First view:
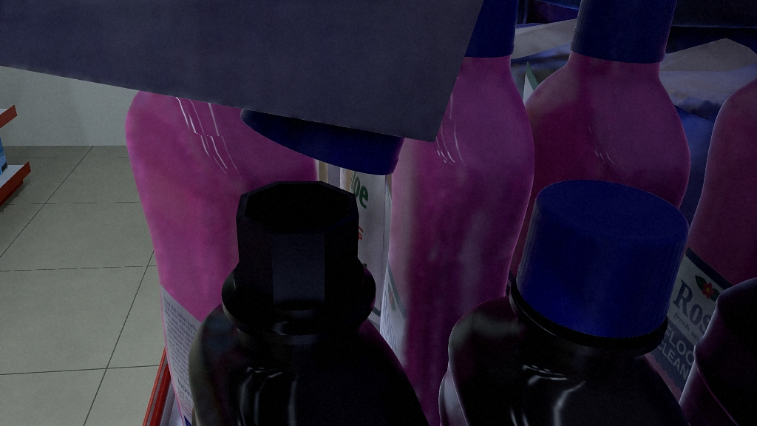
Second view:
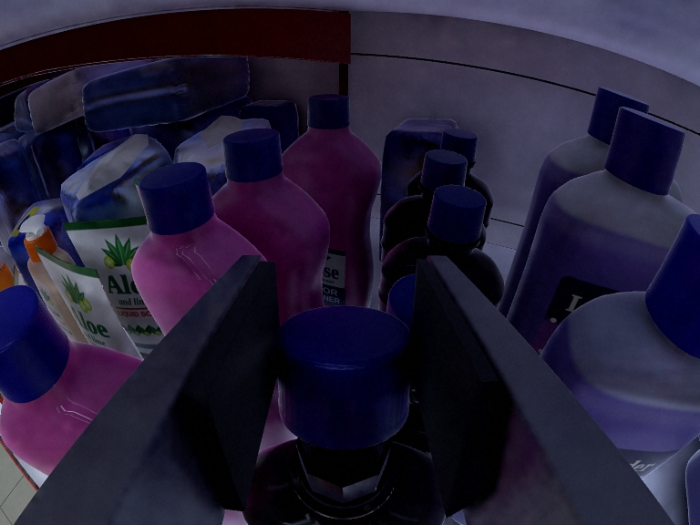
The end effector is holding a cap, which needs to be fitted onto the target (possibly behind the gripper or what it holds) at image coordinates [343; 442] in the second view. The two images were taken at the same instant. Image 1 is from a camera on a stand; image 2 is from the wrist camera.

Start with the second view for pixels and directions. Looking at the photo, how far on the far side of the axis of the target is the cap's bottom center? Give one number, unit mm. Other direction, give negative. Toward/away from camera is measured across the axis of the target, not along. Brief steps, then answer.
The second view: bottom at x=344, y=405, target at x=343, y=442
The first view: bottom at x=318, y=142, target at x=299, y=205
Let g be the gap along the axis, d the offset away from the second view's camera, and s the offset to the right in the second view
s ≈ 0.0 mm
In the second view it looks 8.3 mm out along the axis: 0.42 g + 0.91 d = 8.3
In the first view it looks 10.9 mm out along the axis: 0.89 g + 0.17 d - 0.41 s = 10.9
Solving: g = 11.5 mm, d = 3.8 mm
So: 3.8

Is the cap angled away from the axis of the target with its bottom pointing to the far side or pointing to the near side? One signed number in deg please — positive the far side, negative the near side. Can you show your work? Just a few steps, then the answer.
Bottom at x=344, y=405
10 mm back along its center line: x=343, y=368
If it were straight, that would be at x=344, y=380
The difference has a component of 14.3 px to the far side
At about 3.95 px/mm, that's 14.3 / 3.95 = 3.6 mm
Its top leans asin(3.6 / 10) = 21° that way, so its bottom points to the near side
So: -21
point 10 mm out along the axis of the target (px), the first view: x=298, y=153
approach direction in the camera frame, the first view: [-0.05, 0.89, 0.46]
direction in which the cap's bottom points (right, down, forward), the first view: [-0.36, 0.90, 0.26]
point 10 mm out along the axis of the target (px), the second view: x=343, y=423
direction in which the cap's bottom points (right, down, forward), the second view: [-0.01, 0.96, 0.27]
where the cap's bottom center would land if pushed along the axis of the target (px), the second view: x=343, y=428
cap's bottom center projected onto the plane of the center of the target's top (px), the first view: x=318, y=201
